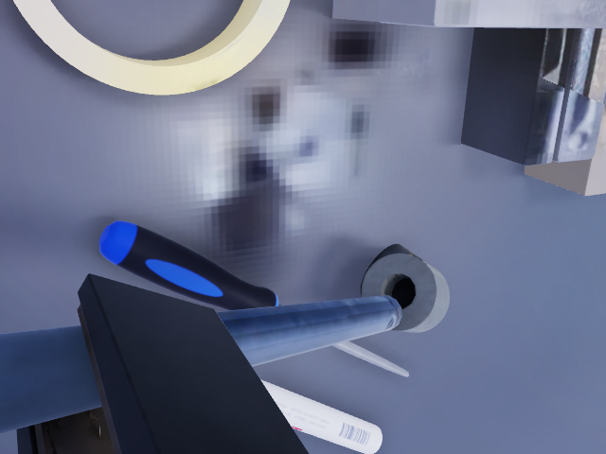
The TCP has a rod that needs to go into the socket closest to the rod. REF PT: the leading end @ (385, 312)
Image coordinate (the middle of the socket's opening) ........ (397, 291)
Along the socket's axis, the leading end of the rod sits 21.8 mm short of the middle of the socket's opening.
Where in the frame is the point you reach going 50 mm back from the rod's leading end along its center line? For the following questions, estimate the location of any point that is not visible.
(335, 321)

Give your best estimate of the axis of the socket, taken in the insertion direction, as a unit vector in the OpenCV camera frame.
[0.41, 0.19, 0.89]

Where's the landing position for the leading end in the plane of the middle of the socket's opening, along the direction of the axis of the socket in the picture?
(399, 315)

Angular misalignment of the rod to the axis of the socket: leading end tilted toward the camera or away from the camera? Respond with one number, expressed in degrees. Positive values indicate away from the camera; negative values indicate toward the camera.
-0.6

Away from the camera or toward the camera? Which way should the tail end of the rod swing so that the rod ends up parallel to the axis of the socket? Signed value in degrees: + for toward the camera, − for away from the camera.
0.6

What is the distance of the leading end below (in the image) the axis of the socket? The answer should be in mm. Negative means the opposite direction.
10.0

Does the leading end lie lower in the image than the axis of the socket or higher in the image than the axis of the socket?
Lower

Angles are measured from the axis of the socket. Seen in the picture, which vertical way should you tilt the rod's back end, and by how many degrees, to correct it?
Up, 7.1°
